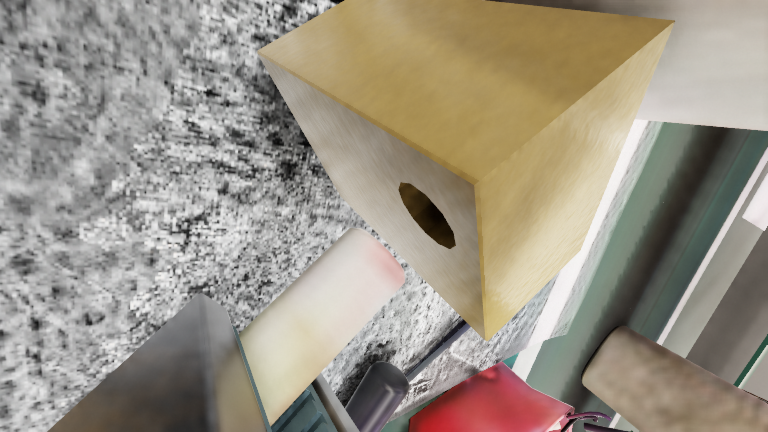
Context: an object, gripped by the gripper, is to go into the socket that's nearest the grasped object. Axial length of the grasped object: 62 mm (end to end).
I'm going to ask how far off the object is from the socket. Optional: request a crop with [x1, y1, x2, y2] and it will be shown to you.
[150, 42, 540, 432]
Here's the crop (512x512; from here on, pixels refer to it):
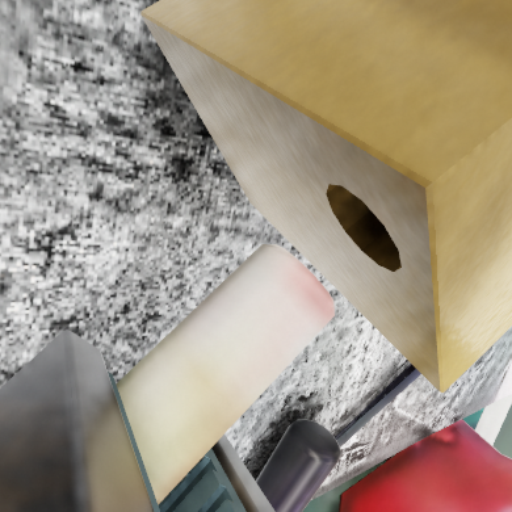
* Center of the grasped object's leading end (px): (304, 274)
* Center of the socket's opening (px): (361, 228)
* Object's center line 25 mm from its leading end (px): (148, 431)
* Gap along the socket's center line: 10 mm
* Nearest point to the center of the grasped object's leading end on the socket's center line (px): (303, 276)
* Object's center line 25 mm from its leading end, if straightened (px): (134, 411)
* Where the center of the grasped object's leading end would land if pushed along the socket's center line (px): (365, 224)

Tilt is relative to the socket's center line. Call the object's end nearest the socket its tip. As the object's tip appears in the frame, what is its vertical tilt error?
Tip tilted up

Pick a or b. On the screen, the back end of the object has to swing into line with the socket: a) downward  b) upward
b
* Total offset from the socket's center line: 2 mm
